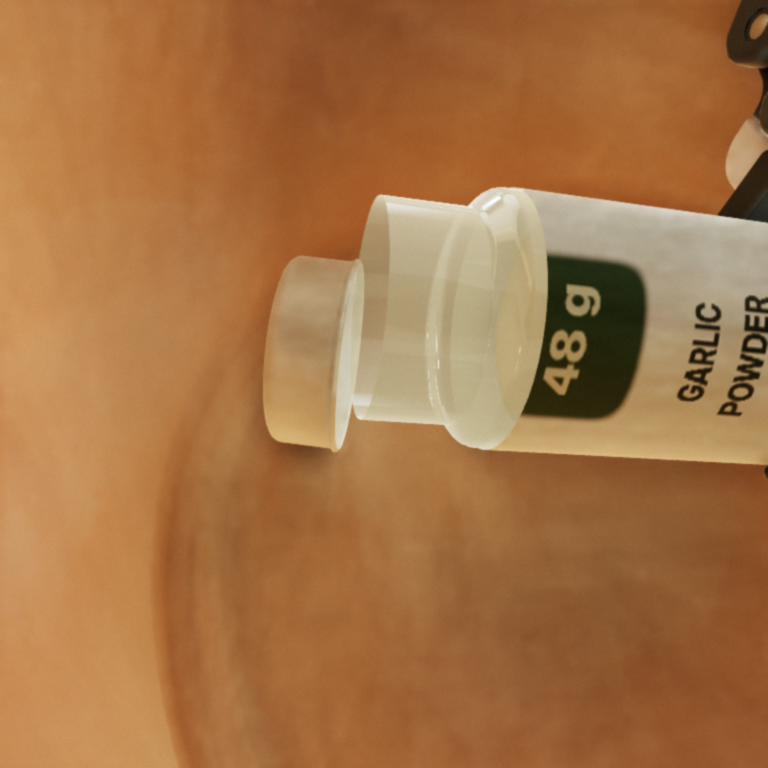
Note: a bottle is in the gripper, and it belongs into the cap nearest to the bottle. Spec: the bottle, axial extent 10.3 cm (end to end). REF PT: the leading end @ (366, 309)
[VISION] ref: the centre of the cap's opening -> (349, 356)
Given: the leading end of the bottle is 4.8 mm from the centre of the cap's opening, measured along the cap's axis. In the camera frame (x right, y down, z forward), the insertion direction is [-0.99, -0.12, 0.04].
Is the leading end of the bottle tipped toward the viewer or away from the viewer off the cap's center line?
Toward
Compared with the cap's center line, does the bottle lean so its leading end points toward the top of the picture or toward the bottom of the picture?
Down
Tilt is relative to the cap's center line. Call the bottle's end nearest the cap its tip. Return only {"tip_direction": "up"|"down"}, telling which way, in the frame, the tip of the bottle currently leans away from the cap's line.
{"tip_direction": "down"}
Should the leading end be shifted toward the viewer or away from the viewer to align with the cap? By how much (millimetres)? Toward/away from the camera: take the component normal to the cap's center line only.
Away, 28.5 mm
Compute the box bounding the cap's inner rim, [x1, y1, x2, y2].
[333, 261, 362, 448]
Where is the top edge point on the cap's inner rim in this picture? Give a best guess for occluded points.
(360, 262)
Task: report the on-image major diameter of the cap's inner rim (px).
188 px
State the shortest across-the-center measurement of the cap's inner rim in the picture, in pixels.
19 px
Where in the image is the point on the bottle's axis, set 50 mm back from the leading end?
(643, 335)
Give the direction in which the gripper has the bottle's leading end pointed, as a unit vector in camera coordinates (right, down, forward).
[-0.98, -0.07, -0.19]
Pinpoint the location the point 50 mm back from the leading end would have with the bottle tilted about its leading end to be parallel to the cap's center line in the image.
(677, 346)
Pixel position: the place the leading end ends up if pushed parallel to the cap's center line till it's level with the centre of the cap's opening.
(337, 305)
